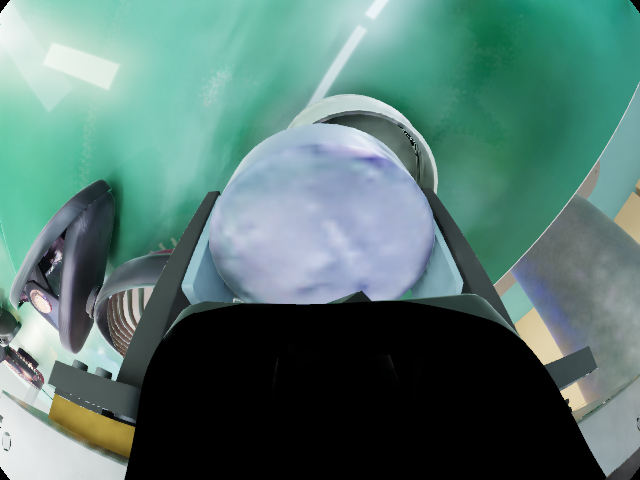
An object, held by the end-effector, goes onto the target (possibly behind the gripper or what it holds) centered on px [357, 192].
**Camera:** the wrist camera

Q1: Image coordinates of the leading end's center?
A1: (321, 218)

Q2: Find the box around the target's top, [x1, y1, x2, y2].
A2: [271, 106, 437, 259]

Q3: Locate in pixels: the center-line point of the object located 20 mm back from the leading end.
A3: (323, 261)

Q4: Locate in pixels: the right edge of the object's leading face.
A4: (414, 206)

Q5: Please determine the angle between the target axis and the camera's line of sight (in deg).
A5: 25 deg

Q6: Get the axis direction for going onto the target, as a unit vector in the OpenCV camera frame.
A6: [0.00, -0.56, 0.83]

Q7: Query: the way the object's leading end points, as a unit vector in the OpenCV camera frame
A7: [-0.02, -0.62, 0.78]

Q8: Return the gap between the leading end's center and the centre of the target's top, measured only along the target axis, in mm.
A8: 7.8 mm

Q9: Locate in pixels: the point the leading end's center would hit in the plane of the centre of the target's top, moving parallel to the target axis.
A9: (321, 207)

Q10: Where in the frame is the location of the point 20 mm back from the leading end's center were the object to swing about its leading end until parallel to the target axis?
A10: (321, 256)

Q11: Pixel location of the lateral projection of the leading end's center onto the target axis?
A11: (360, 202)

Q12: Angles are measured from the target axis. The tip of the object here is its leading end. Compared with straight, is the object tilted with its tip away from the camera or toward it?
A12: It's tilted with its tip toward the camera.

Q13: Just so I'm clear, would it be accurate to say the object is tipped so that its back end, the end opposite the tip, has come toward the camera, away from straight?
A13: No

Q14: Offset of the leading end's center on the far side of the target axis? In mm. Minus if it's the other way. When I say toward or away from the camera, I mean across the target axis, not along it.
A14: 4.1

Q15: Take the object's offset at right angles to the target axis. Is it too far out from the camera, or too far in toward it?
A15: Too far out from the camera, 4.1 mm.

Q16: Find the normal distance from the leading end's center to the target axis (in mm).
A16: 13.6 mm
